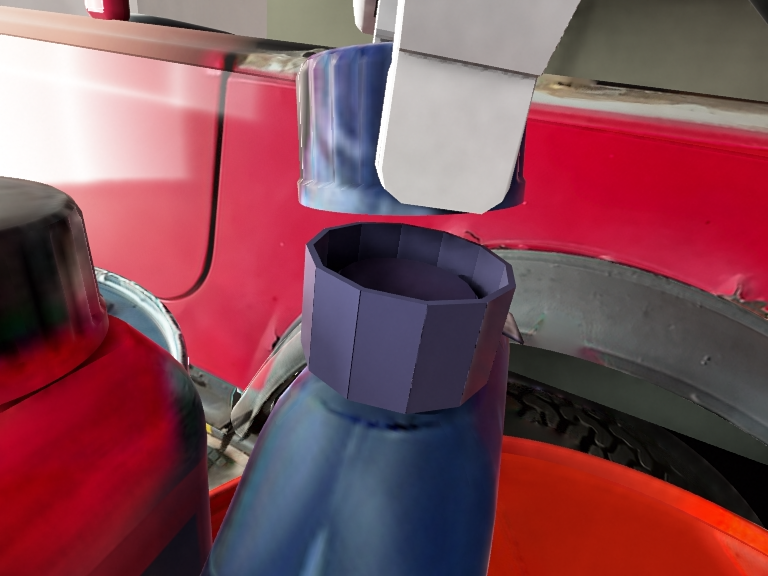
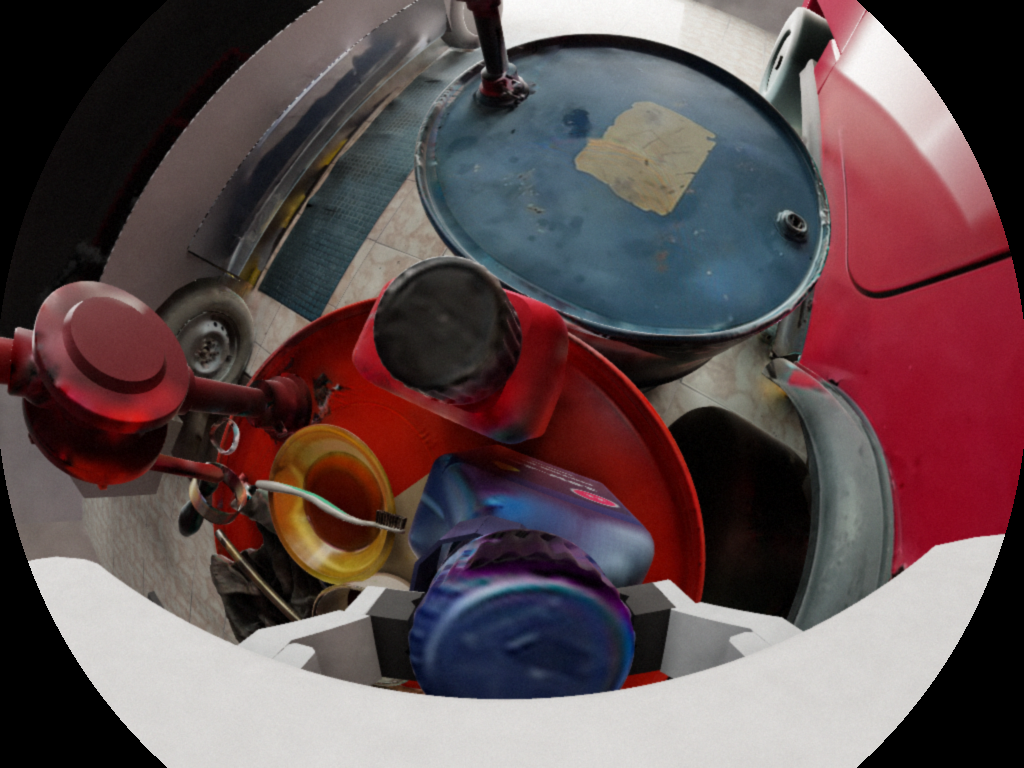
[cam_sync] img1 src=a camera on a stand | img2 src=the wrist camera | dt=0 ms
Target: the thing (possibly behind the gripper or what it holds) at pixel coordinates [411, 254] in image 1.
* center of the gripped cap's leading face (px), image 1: (409, 197)
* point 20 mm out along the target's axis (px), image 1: (429, 153)
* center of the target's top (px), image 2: (478, 600)
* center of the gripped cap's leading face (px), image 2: (519, 616)
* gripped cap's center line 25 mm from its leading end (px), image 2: (523, 659)
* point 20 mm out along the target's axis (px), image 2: (460, 635)
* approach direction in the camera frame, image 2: [0.12, 0.14, 0.98]
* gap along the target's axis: 9 mm
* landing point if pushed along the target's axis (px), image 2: (522, 602)
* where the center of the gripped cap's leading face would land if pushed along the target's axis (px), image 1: (403, 233)
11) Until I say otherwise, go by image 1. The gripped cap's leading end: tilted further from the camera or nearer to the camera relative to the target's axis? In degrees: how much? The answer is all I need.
nearer, 6°
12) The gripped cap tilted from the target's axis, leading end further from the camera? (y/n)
no
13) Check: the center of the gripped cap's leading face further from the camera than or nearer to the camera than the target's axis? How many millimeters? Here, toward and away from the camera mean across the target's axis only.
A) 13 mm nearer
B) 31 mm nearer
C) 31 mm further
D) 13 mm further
D
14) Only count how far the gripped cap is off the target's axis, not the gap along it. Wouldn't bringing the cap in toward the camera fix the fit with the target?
Yes
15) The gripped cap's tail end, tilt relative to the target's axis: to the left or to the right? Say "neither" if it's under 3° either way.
left
